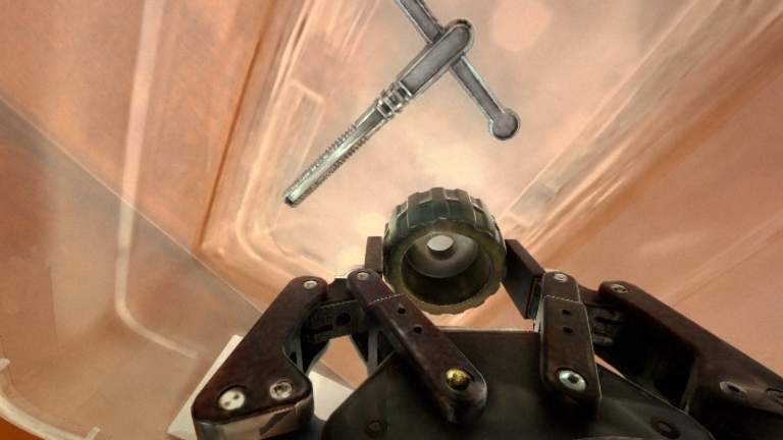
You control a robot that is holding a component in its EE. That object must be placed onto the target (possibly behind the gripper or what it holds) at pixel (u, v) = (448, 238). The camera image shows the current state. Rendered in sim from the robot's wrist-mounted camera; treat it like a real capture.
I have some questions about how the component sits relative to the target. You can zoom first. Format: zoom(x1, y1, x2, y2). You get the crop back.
zoom(360, 150, 520, 310)
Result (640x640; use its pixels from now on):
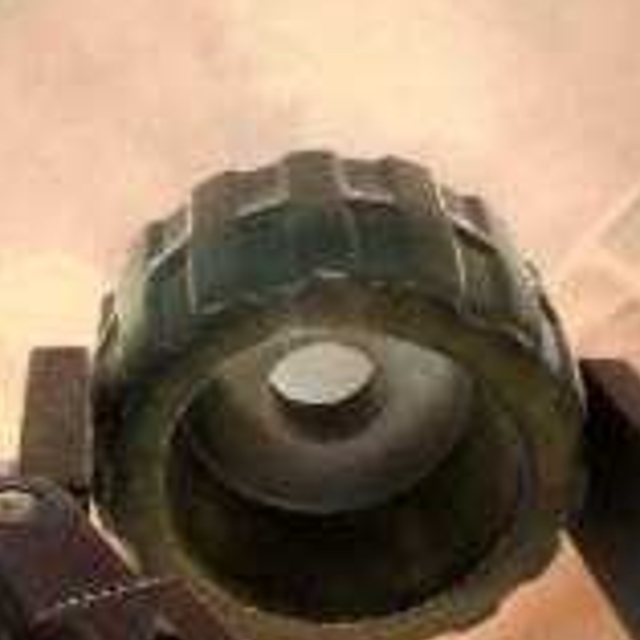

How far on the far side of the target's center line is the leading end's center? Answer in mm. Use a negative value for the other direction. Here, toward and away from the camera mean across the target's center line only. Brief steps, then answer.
Leading end at (318, 353), target at (353, 354)
Gap along the axis ≈ 1.2 mm
Pushed straight on, it lands at (318, 348)
Its miss has a component of 10.3 px towards the camera
Scale that way ≈ 6.19 px/mm
Offset = 10.3 / 6.19 = 1.7 mm
Final answer: -1.7

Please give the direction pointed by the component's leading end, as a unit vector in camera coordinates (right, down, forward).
[0.05, -0.48, 0.88]

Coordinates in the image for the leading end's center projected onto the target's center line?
(354, 359)
